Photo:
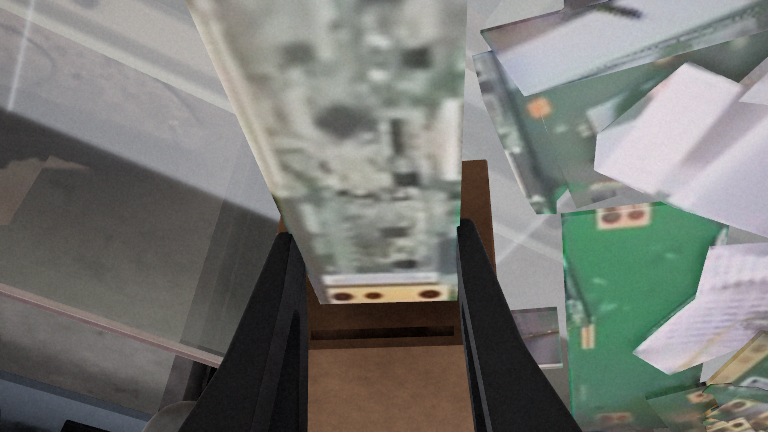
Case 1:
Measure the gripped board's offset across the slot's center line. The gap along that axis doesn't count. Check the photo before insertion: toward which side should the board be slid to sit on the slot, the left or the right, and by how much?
The left, 3 mm
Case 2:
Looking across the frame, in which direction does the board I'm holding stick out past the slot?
To the right.
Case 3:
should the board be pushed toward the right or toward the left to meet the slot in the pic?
toward the left
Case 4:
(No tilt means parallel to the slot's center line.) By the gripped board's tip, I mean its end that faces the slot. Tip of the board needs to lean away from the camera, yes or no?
No
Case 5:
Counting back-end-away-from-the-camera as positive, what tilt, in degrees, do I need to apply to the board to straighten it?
17 degrees
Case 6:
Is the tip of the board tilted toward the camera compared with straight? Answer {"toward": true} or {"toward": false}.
{"toward": false}
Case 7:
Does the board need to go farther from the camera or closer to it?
Closer to the camera, by 8 mm.
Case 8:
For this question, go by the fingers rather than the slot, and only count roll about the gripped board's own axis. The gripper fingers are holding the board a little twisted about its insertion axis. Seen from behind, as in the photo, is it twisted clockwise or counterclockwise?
Clockwise
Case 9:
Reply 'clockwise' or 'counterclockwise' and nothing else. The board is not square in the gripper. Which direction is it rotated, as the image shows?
clockwise
